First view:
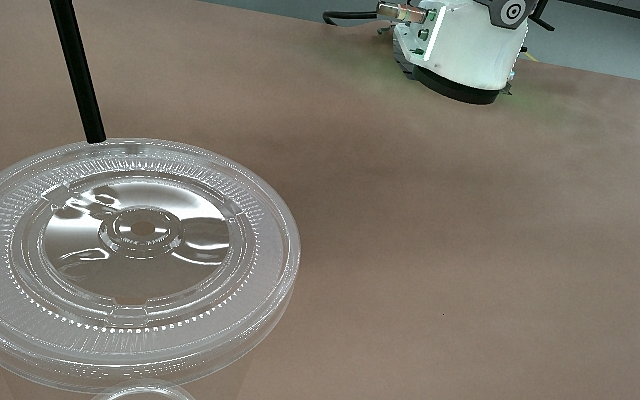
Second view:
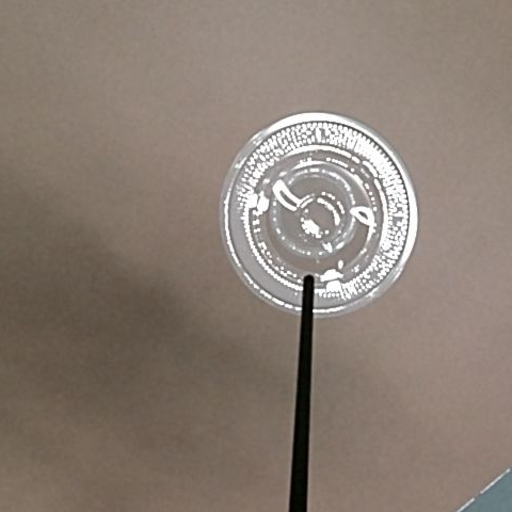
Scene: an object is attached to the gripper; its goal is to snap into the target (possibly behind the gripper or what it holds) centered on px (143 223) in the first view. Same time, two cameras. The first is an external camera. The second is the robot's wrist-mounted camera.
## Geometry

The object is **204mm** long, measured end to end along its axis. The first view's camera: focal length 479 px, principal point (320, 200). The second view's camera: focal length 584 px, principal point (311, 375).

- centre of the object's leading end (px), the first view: (97, 141)
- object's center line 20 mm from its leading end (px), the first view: (80, 77)
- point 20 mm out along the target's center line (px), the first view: (144, 171)
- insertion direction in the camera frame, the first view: [-0.23, 0.78, 0.59]
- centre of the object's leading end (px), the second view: (308, 279)
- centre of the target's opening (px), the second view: (318, 219)
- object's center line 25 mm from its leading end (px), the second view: (307, 306)
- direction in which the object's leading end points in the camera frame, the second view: [0.02, -0.63, 0.78]
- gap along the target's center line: 13.3 mm
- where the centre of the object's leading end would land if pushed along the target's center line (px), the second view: (308, 276)
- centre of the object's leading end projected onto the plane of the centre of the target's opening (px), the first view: (98, 174)
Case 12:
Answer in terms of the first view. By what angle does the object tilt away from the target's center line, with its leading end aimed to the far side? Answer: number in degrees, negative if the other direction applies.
-19
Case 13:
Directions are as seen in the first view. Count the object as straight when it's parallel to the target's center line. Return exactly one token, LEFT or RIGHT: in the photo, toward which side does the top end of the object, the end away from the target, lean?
LEFT
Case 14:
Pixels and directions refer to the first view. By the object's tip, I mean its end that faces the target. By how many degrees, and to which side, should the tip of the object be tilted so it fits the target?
12° to the left
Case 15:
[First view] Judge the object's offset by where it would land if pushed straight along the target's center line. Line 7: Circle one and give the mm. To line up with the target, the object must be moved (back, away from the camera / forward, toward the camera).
Forward, toward the camera, 25.5 mm
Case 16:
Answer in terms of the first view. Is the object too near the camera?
No
